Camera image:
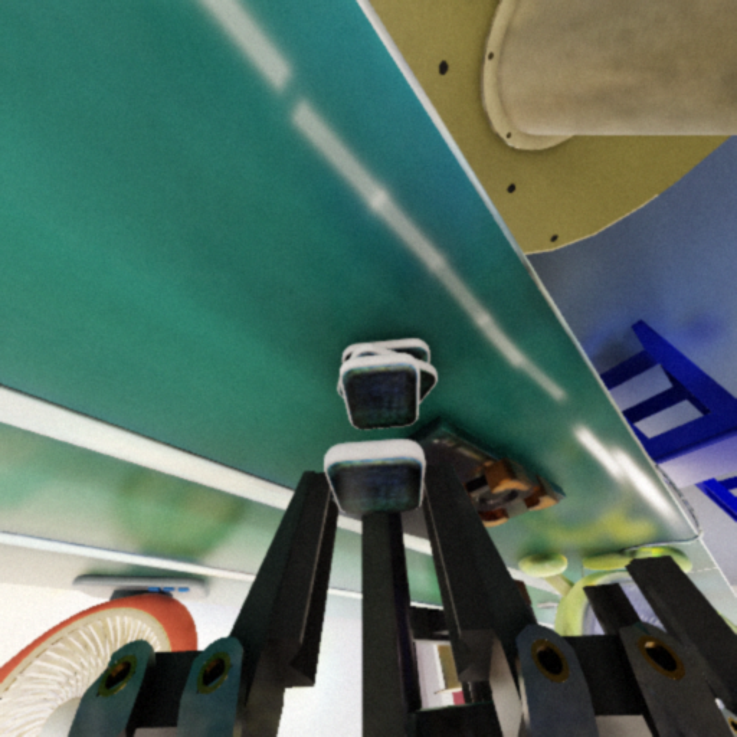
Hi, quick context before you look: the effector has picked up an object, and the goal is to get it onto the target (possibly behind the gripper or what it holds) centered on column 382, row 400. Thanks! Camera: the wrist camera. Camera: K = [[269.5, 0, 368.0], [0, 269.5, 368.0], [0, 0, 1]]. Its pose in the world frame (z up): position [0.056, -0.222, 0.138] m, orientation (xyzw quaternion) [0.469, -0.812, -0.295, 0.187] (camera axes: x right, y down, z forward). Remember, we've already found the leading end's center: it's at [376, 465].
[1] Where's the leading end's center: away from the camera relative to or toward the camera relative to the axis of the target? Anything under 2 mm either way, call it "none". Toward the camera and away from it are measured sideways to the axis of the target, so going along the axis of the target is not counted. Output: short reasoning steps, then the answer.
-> Leading end at [376, 465], target at [382, 400]
Gap along the axis ≈ 30.6 mm
Pushed straight on, it lands at [373, 410]
Its miss has a component of 9.8 px away from the camera
Scale that way ≈ 1.31 px/mm
Offset = 9.8 / 1.31 = 7.5 mm
Answer: Away

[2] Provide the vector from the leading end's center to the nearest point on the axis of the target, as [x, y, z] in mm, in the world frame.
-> [4.7, -7.5, 0.0]

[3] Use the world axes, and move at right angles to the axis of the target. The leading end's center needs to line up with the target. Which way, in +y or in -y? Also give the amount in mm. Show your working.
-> Move right ≈ 4.8 mm, along [-0.43, -0.90, 0.00]
Move away from the camera ≈ -7.4 mm, along [-0.90, 0.43, 0.00]
y: 4.8 × -0.9 + -7.4 × 0.43 = -7.5 mm
Answer: 7.5 mm -y

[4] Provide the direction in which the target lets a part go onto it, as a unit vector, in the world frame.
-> [0.00, 0.00, -1.00]

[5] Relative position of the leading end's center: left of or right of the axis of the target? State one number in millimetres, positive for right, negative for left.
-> -4.8

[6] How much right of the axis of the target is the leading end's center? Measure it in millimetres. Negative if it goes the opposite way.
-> -4.8

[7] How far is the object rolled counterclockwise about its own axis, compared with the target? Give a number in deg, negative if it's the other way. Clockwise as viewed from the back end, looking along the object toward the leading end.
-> -1

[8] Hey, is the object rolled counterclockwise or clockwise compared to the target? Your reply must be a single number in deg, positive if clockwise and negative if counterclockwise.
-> 1

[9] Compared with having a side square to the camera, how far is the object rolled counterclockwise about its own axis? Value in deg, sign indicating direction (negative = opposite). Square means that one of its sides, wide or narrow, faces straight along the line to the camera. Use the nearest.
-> 3

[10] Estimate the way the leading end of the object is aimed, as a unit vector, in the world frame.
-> [-0.01, 0.00, -1.00]

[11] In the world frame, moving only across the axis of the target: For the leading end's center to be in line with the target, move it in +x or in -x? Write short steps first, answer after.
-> Move right ≈ 4.8 mm, along [-0.43, -0.90, 0.00]
Move away from the camera ≈ -7.4 mm, along [-0.90, 0.43, 0.00]
x: 4.8 × -0.43 + -7.4 × -0.9 = 4.6 mm
Answer: +x

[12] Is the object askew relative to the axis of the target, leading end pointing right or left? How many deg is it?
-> 0°
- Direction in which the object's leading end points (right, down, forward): [-0.02, -0.65, 0.76]
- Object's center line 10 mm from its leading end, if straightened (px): [377, 489]
